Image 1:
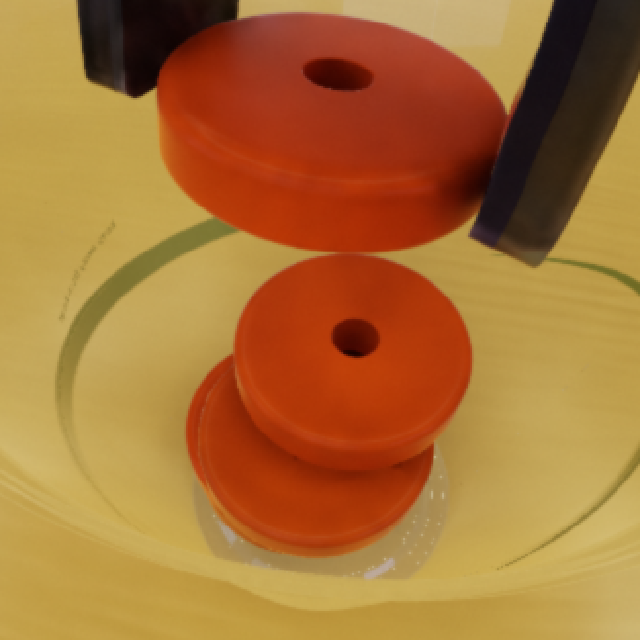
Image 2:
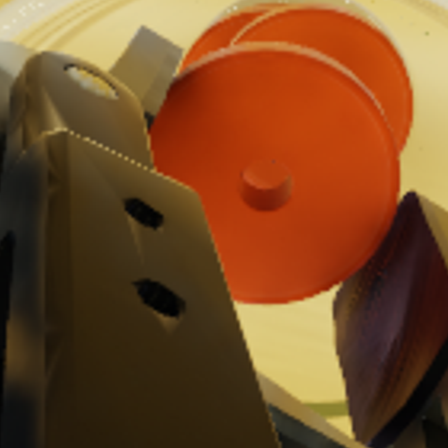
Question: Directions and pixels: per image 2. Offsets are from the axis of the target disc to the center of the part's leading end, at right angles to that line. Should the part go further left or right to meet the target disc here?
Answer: right
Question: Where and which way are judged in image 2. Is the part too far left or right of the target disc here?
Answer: left
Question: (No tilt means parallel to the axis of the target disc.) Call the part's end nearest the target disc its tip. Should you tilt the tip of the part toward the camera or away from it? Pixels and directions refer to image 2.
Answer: toward
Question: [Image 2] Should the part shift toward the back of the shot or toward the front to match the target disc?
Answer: Toward the back
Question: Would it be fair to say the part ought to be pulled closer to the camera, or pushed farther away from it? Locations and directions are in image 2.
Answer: pushed
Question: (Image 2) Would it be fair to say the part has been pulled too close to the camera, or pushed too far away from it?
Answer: pulled
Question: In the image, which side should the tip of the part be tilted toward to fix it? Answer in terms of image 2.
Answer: Right
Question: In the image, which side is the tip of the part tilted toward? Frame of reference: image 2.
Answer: Left
